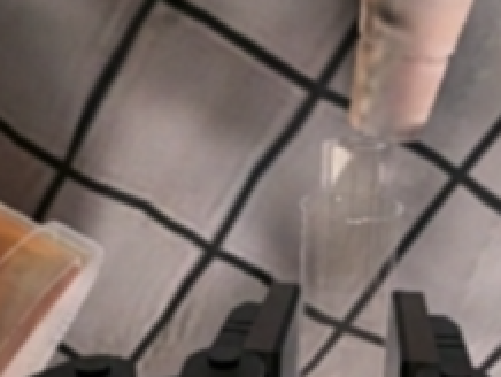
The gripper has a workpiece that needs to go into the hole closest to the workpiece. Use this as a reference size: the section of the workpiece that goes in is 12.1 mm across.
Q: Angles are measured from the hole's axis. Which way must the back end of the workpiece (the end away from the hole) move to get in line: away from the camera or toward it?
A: Away from the camera
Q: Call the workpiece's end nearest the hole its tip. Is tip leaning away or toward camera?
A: away
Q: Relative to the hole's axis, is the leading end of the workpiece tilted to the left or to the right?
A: left
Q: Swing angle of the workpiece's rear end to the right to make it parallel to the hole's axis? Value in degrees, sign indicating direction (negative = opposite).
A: -9
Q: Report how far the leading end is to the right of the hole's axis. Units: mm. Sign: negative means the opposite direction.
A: -4.9
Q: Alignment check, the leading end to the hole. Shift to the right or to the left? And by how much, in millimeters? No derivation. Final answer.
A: right, 4.9 mm
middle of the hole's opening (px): (384, 127)
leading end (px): (355, 143)
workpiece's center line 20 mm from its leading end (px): (349, 240)
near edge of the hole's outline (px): (382, 139)
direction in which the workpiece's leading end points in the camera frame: [0.06, -0.98, -0.21]
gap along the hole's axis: 3.7 mm
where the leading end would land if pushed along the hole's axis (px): (359, 126)
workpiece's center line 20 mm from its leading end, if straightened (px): (336, 231)
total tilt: 14°
